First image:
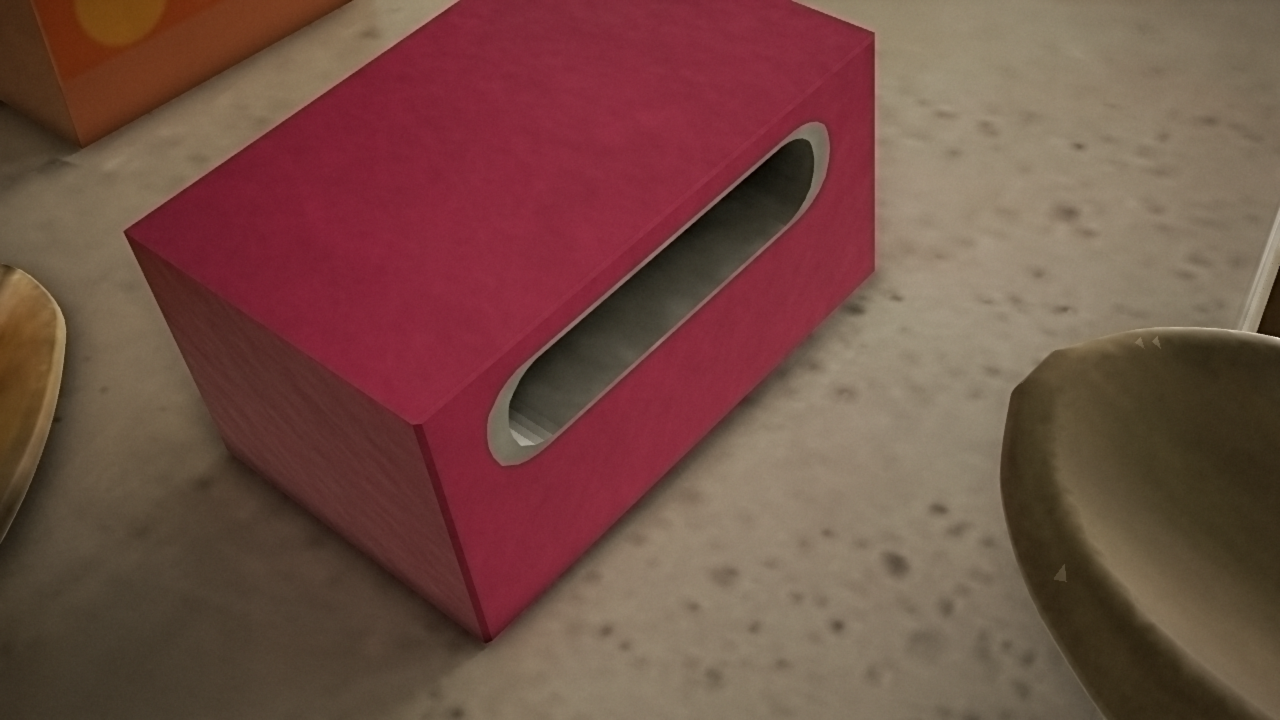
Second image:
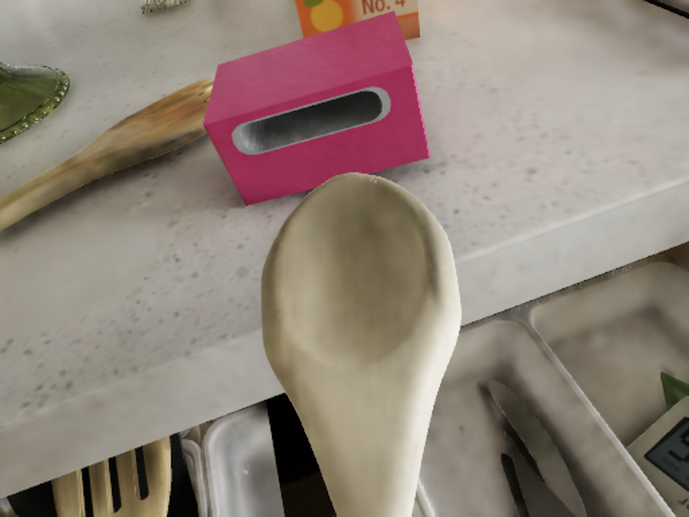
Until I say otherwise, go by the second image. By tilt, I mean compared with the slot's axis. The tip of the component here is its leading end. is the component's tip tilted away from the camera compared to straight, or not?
no
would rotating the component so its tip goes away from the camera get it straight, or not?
yes
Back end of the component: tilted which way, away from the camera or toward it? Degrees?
Away from the camera, 11.4°
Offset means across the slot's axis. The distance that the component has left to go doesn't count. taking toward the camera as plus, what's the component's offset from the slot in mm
+3 mm
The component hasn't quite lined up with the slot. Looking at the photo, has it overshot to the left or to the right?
It has overshot to the right.
